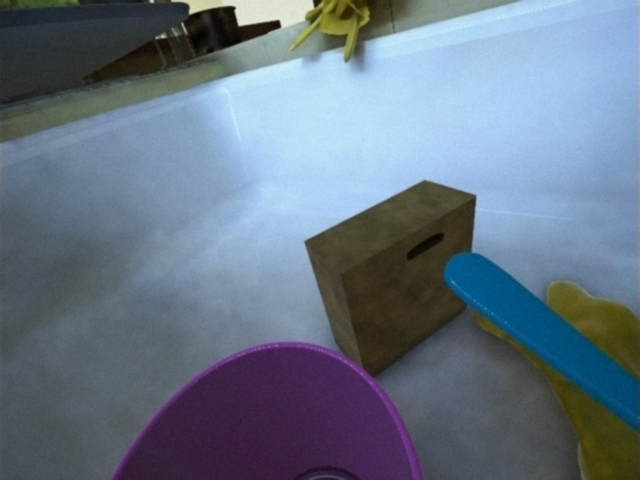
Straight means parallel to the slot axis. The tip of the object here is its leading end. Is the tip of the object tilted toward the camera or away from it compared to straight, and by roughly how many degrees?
Toward the camera, 14.3°
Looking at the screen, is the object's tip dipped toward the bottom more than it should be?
No
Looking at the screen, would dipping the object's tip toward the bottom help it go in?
Yes
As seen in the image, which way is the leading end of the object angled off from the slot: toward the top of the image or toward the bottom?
top
